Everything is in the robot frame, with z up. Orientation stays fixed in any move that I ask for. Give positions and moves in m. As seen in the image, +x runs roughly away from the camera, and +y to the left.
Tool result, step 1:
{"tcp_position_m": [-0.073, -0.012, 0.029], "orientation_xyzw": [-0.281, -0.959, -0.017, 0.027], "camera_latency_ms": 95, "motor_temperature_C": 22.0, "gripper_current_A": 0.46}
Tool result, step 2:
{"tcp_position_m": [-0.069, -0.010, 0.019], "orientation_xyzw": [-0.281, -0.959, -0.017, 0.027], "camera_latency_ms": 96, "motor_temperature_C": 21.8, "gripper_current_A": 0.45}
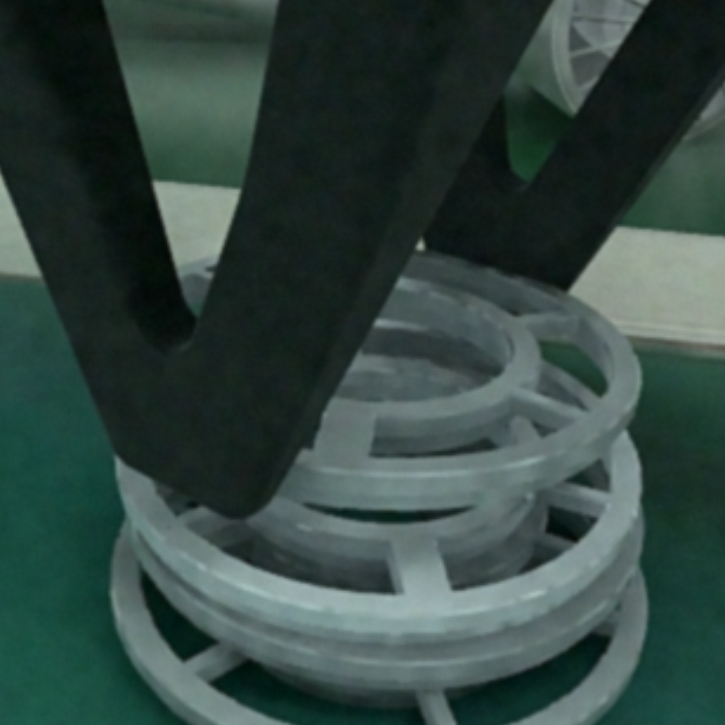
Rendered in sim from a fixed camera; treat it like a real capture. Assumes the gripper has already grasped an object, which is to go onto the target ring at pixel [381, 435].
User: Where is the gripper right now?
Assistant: [-0.069, -0.010, 0.019]

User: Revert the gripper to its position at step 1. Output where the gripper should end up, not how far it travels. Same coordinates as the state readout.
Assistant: [-0.073, -0.012, 0.029]

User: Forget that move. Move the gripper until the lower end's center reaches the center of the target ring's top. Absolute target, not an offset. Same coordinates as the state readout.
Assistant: [-0.071, -0.012, 0.013]
